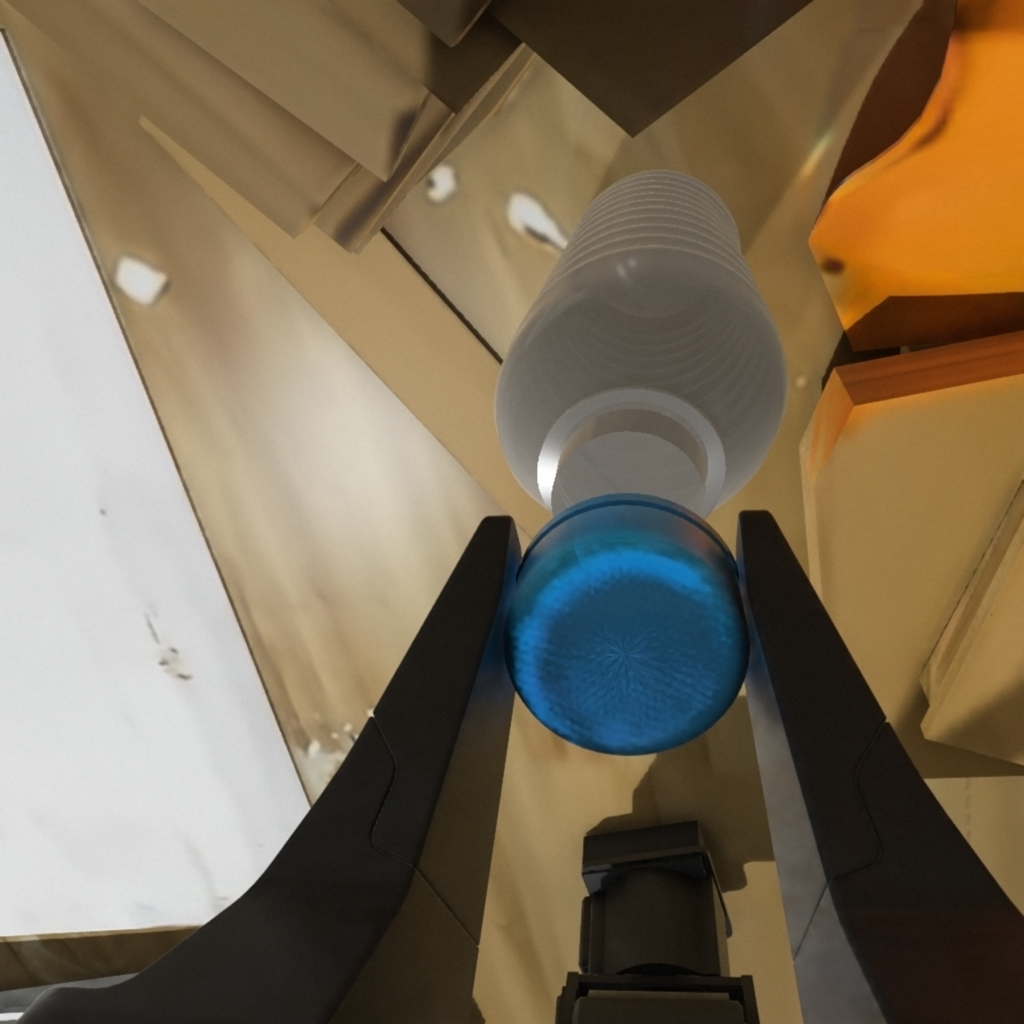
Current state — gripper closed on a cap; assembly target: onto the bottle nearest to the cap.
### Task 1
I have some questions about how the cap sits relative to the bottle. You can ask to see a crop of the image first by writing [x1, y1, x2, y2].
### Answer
[390, 330, 840, 780]
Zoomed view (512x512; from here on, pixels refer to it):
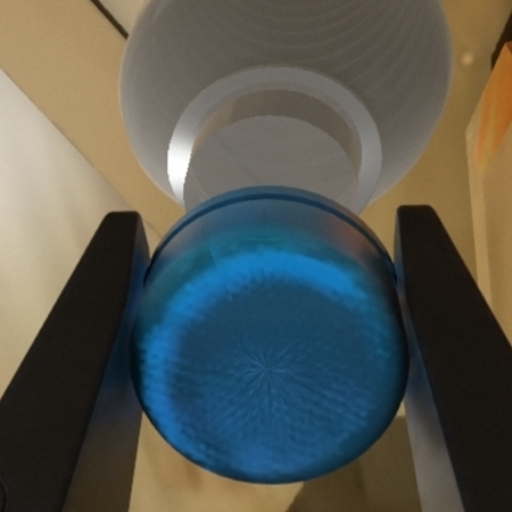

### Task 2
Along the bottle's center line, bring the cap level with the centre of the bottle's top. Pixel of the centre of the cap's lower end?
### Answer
(271, 183)

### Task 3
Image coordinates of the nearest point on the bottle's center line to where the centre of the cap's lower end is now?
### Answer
(268, 321)

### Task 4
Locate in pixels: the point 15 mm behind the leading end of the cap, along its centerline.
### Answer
(268, 364)

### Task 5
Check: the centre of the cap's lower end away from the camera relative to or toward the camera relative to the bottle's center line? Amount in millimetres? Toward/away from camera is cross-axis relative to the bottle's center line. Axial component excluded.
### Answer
Toward, 1.9 mm

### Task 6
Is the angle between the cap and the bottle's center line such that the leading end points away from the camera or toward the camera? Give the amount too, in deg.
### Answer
Away, 9 deg

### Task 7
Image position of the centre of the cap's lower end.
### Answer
(270, 308)

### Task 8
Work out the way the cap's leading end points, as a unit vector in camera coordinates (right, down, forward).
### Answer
[0.12, -0.33, 0.94]

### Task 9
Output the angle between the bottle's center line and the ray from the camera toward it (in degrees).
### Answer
28 deg

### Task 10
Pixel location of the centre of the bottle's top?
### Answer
(269, 194)
